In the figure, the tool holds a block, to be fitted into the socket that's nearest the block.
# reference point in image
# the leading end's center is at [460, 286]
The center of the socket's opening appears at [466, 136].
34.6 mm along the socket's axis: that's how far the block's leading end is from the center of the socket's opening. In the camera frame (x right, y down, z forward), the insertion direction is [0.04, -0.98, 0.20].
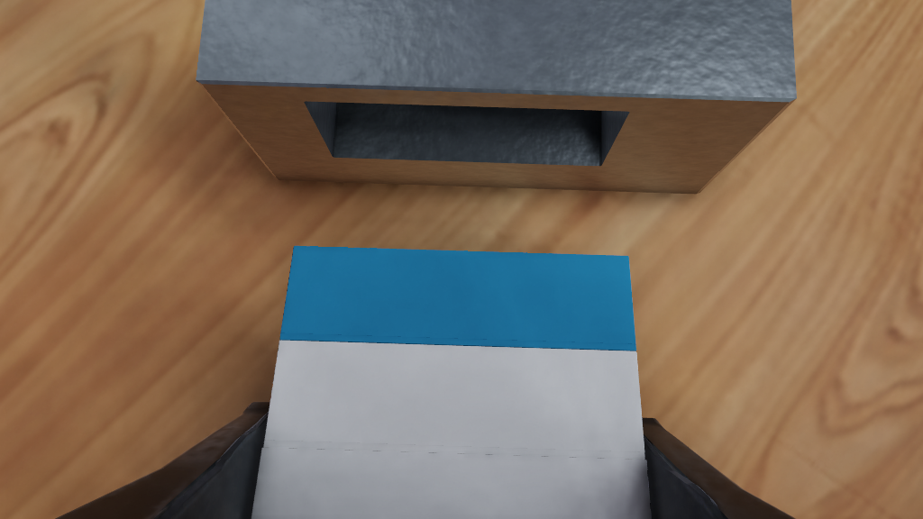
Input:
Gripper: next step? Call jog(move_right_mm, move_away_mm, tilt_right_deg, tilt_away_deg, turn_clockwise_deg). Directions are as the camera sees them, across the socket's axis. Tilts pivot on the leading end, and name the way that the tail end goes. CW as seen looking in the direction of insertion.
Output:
jog(0.0, 4.2, 0, 16, 0)
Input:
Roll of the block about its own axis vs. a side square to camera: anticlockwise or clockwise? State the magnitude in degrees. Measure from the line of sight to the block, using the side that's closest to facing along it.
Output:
1° anticlockwise
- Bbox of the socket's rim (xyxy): [303, 101, 630, 166]
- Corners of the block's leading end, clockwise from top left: [293, 245], [629, 255], [600, 321], [319, 312]
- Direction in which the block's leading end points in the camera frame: [0.03, -0.89, 0.46]
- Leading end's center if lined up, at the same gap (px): [460, 290]
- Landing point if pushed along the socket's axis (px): [466, 129]
